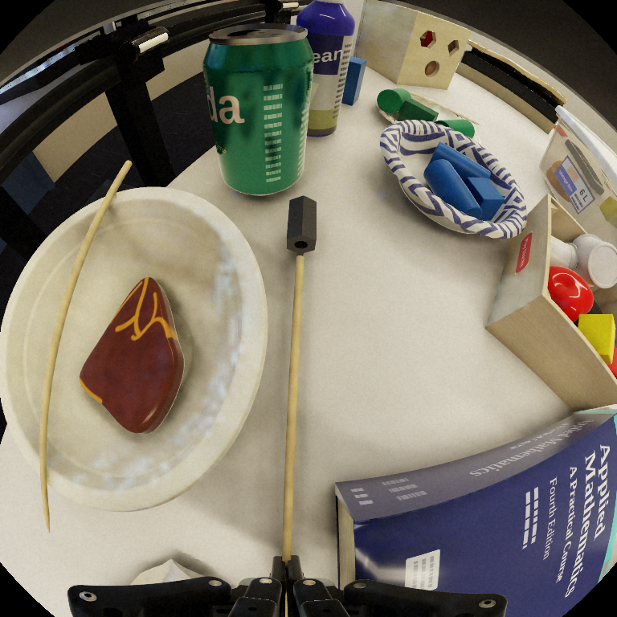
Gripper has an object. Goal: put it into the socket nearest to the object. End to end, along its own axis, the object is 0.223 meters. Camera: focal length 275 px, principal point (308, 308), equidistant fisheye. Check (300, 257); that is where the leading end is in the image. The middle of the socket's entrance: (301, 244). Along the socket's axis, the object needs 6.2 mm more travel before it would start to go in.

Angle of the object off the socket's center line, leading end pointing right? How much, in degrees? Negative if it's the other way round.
+1
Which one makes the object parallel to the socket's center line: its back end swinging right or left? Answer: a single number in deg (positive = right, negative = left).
+1
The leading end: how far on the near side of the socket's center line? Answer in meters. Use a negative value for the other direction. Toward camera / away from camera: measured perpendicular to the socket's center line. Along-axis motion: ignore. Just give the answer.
-0.0035
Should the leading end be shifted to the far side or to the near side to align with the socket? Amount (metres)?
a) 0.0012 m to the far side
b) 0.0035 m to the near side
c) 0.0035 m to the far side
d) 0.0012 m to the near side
b
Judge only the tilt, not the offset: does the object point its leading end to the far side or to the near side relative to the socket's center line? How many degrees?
0°
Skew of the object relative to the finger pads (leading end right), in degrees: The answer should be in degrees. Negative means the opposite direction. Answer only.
0
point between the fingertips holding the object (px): (285, 570)
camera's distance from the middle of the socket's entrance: 16.0 cm
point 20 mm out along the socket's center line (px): (299, 275)
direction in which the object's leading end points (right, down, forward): [0.04, -0.93, 0.37]
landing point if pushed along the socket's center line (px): (300, 248)
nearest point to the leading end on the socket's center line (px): (300, 253)
